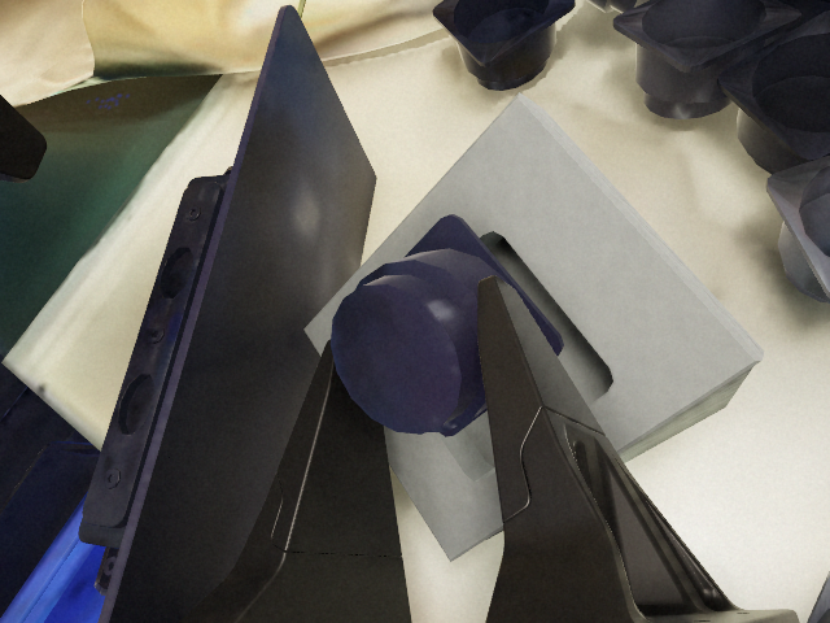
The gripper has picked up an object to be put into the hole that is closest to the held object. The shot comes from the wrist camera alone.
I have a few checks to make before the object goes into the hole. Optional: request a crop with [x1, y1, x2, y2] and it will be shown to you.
[310, 90, 810, 590]
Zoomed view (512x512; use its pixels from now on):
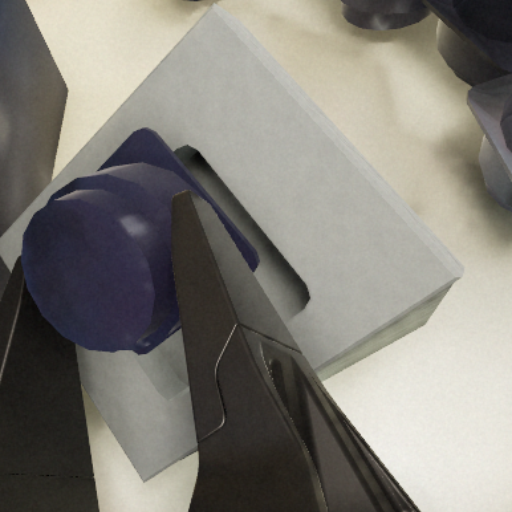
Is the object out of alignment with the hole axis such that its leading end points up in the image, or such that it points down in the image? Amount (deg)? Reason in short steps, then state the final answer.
Leading end at (144, 244)
20 mm back along its center line: (105, 265)
If it were straight, that would be at (101, 252)
The difference has a component of 13.6 px down in the image
At about 4.53 px/mm, that's 13.6 / 4.53 = 3.0 mm
Its back end leans asin(3.0 / 20) = 9° that way, so its leading end points up in the image
Answer: 9° up
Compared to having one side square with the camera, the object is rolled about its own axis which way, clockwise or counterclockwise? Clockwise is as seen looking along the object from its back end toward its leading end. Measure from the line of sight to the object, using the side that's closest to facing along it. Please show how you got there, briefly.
Across its leading end, its midline runs from (92, 179) to (199, 313)
Square to the camera, that would run from (104, 168) to (185, 321)
So it's rolled about 12° counterclockwise
Answer: Counterclockwise
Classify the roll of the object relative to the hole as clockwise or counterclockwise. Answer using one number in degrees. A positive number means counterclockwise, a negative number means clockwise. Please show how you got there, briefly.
Across its leading end, its midline runs from (92, 179) to (199, 313)
Matched to the hole, that would run from (91, 180) to (201, 312)
So it's rolled about 1° clockwise
Answer: -1
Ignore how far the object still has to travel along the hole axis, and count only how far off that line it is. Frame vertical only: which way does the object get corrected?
Toward the bottom
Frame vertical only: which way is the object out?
Toward the top
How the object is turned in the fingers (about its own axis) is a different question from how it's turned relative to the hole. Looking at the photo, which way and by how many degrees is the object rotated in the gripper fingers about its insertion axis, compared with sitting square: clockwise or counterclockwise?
counterclockwise, 20°
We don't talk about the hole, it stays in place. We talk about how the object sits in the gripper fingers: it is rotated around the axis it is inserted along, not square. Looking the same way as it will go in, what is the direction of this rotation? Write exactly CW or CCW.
CCW
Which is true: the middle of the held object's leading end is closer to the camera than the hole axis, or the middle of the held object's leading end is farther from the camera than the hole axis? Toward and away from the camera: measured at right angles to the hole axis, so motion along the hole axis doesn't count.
Farther
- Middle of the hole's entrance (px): (177, 275)
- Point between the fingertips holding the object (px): (107, 232)
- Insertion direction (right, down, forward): [0.53, -0.06, 0.84]
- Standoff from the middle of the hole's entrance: 4.8 mm
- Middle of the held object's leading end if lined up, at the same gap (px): (169, 278)
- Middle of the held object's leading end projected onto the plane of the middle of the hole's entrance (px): (153, 243)
